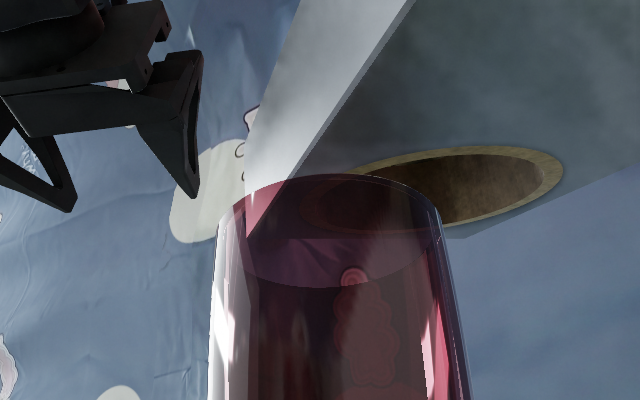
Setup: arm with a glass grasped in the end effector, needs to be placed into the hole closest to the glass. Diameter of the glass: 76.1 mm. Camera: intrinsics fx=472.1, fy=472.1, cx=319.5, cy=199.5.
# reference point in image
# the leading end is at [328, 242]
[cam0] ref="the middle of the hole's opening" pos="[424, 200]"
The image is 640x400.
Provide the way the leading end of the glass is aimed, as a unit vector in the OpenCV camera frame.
[-0.05, -0.81, 0.58]
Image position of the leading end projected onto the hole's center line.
[430, 233]
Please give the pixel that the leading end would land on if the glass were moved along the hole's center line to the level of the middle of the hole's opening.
[325, 208]
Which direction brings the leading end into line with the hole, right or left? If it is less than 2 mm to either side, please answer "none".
right
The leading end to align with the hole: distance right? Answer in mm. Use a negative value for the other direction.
34.6
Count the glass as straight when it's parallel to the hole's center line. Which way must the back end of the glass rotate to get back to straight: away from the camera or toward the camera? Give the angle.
Away from the camera, 16.9°
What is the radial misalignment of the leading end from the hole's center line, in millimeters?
34.9
